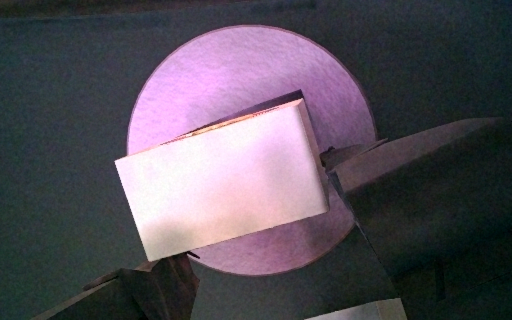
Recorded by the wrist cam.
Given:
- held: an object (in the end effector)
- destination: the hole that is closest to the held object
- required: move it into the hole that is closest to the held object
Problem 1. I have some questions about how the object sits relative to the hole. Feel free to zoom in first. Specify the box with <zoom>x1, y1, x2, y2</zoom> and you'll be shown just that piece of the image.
<zoom>120, 20, 410, 310</zoom>
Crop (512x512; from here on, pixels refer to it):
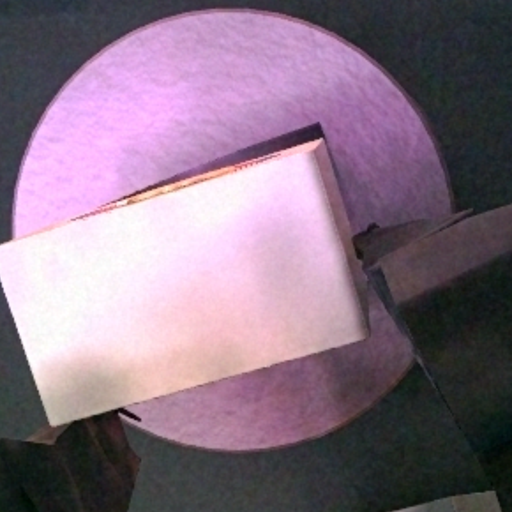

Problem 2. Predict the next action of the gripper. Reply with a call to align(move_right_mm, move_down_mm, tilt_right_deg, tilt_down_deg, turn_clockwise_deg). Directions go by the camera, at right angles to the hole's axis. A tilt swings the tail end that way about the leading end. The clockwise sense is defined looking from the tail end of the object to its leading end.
align(-1.2, 1.2, 0, 0, -4)

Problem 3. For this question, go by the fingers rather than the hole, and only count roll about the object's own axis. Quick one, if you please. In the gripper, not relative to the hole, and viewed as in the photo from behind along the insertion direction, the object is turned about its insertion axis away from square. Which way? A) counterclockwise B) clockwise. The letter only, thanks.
B

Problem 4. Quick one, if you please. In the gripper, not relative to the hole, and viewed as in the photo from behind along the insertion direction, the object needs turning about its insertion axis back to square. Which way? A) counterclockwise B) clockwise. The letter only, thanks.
A
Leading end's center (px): (219, 246)
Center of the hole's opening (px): (228, 237)
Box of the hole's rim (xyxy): [86, 119, 374, 350]
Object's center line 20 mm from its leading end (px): (199, 268)
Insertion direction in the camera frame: [0.11, -0.14, 0.98]
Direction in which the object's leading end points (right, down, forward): [0.11, -0.14, 0.98]
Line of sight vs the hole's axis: 10°
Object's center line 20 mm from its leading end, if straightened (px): (199, 268)
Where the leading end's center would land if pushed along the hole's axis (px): (235, 230)
